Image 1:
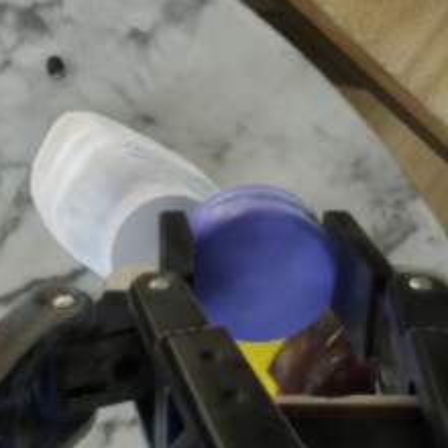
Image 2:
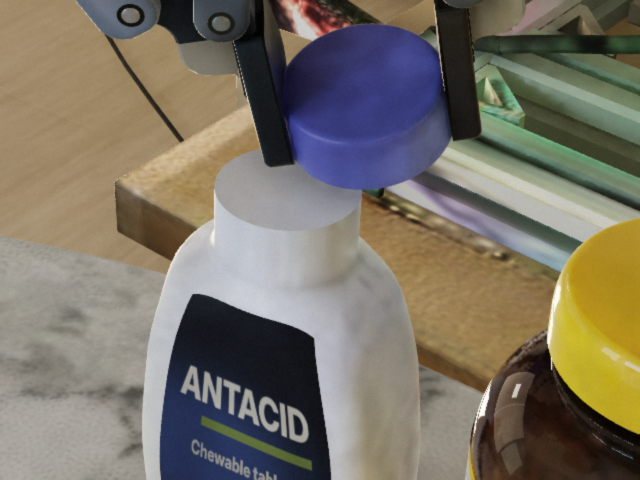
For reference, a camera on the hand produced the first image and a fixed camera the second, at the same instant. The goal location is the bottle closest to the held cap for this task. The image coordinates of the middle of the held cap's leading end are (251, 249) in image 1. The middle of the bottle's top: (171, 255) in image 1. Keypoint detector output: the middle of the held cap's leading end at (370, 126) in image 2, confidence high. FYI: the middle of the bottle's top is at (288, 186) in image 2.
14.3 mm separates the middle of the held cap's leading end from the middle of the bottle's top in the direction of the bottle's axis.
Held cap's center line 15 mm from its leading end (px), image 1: (261, 283)
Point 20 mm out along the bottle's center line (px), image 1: (190, 280)
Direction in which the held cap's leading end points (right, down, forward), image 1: [-0.01, -0.38, 0.93]
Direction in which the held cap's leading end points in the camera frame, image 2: [0.16, 0.62, 0.76]
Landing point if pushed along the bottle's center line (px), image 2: (367, 177)
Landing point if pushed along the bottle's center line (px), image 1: (233, 234)

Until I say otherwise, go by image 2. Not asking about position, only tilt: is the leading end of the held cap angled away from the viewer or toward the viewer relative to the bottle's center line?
Away

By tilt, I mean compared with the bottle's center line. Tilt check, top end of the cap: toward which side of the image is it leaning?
Left

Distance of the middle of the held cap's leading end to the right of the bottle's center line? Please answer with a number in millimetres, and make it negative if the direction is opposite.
19

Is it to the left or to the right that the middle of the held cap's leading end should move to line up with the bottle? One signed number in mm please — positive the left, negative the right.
19

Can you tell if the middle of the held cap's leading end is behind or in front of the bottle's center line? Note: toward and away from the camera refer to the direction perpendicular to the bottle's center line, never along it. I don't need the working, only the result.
Behind

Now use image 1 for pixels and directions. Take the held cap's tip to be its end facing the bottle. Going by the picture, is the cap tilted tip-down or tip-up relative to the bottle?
tip-up

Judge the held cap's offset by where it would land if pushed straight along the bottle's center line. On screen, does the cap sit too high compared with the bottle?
Yes

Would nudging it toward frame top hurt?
Yes
